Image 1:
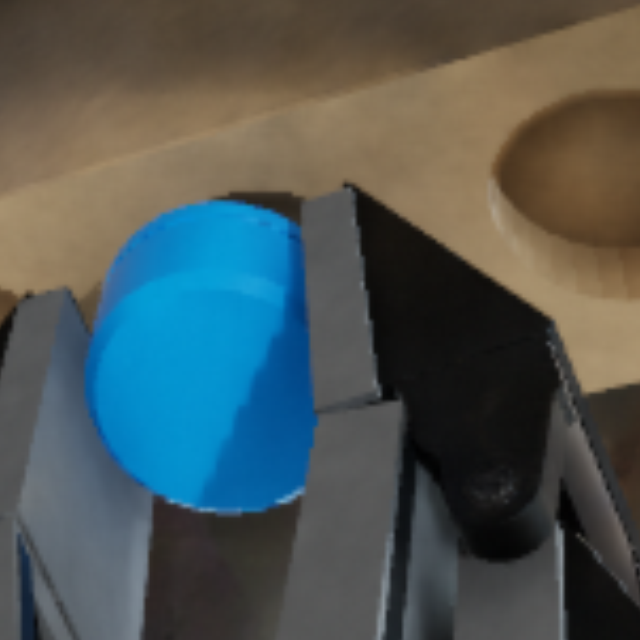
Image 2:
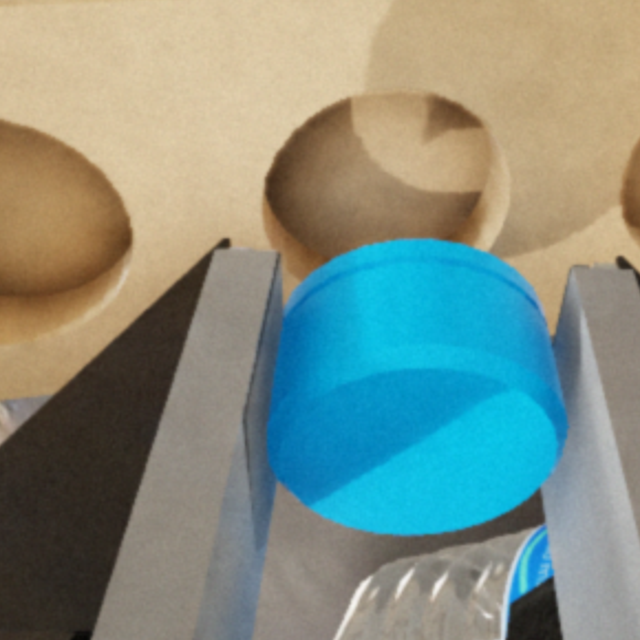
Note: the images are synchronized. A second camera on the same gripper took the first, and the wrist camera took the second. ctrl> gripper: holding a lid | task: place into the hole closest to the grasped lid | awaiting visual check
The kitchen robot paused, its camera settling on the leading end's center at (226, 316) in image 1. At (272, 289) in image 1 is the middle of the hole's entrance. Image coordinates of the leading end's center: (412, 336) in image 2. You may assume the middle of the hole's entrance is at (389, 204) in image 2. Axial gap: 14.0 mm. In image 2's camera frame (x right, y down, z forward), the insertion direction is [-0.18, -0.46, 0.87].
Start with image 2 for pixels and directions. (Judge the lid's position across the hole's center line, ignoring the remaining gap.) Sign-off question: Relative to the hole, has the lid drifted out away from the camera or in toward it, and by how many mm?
Out away from the camera, 8.9 mm
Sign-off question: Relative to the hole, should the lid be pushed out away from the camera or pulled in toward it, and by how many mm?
In toward the camera, 8.9 mm
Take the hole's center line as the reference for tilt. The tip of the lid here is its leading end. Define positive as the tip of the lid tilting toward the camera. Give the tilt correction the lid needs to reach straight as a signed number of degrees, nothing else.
-6
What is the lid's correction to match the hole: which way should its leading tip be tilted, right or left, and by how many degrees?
Left, 9 degrees
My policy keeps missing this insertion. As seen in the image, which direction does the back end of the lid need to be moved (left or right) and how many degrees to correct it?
Right, 9 degrees
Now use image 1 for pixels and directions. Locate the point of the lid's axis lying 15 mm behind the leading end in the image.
(217, 398)
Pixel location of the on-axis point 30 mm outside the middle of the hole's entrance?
(246, 485)
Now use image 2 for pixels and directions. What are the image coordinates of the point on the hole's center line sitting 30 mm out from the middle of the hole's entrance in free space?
(438, 378)
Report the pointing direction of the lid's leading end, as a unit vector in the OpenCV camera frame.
[-0.05, -0.58, 0.82]
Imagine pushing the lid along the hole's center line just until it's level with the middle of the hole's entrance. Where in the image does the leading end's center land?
(393, 264)
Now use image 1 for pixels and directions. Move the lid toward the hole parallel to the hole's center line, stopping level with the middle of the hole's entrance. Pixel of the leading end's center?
(240, 235)
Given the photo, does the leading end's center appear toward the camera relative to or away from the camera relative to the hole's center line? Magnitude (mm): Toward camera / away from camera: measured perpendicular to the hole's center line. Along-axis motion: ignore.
toward, 7.4 mm
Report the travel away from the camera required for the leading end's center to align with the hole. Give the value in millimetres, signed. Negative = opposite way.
+7.4
